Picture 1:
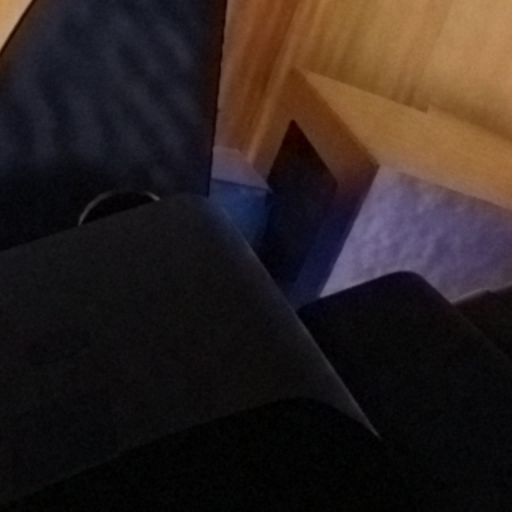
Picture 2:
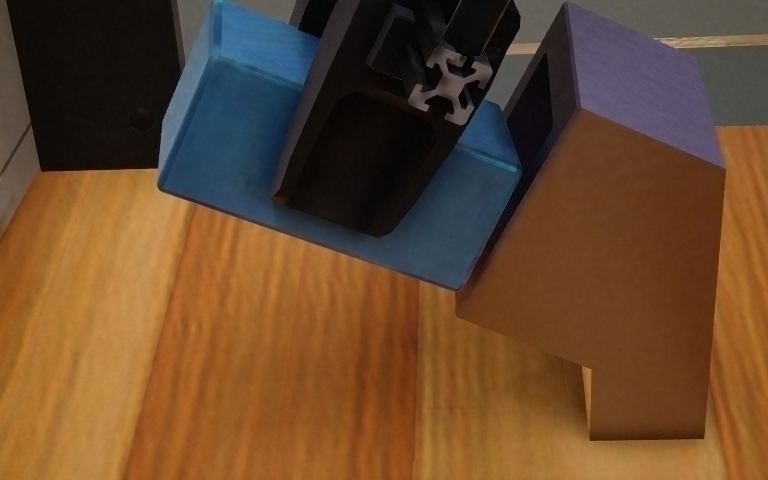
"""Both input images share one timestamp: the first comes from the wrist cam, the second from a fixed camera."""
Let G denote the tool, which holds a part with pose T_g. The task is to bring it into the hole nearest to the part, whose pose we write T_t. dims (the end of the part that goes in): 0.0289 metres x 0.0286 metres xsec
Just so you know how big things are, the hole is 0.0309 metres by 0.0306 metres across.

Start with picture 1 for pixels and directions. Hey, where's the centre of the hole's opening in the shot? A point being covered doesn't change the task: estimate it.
[278, 230]
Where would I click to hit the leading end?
[237, 245]
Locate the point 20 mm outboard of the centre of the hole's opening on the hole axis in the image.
[164, 197]
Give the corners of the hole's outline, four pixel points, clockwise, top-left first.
[292, 117], [339, 184], [260, 357], [231, 264]
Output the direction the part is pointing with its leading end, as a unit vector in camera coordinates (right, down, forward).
[0.96, 0.19, 0.20]
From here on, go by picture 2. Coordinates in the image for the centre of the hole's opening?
[513, 149]
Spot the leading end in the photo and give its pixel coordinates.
[483, 198]
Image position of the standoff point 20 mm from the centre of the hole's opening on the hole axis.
[420, 111]
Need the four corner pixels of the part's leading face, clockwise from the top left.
[504, 105], [528, 169], [460, 296], [442, 224]
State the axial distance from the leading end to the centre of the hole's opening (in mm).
3
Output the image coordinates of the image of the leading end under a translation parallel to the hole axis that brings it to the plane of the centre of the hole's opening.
[495, 203]
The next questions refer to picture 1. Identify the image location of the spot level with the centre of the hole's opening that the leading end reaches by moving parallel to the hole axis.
[251, 249]
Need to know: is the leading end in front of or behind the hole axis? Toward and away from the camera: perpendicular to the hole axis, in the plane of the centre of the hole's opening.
Behind
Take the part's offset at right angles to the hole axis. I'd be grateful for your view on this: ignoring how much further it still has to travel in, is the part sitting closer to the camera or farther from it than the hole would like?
farther
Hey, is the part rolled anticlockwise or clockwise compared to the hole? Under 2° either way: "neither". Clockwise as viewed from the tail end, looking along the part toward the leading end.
Anticlockwise
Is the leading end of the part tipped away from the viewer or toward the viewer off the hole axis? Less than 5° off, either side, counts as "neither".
neither
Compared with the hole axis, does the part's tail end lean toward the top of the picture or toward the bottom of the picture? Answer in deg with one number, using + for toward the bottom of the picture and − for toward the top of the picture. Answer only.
5
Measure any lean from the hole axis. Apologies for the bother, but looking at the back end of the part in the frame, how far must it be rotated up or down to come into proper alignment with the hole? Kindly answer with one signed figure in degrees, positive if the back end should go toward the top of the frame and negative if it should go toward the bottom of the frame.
+5°
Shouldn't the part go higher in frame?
Yes
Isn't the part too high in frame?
No
